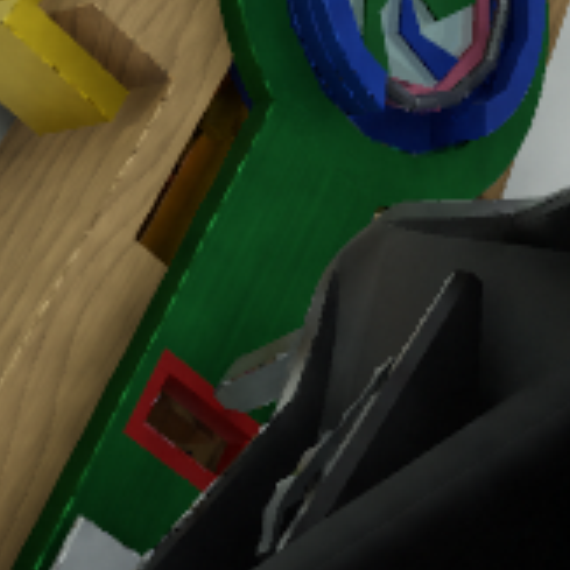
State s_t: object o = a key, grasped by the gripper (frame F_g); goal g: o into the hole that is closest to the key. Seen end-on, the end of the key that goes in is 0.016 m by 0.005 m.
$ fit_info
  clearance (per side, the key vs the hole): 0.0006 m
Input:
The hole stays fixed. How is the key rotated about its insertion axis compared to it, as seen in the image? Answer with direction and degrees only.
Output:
clockwise 16 degrees
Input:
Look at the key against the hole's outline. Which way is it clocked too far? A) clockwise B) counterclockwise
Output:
A
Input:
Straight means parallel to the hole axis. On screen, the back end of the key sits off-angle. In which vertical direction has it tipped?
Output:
Up
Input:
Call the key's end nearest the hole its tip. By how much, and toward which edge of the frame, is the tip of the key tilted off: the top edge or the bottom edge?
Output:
15° toward the bottom edge
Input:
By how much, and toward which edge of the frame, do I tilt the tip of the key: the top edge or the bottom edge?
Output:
15° toward the top edge
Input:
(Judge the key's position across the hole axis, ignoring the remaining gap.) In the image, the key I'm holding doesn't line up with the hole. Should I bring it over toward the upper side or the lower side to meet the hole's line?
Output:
lower
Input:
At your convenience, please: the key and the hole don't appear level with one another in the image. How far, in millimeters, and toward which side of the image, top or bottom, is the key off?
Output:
Toward the top, 0.9 mm
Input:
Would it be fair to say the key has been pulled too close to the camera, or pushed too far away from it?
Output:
pulled
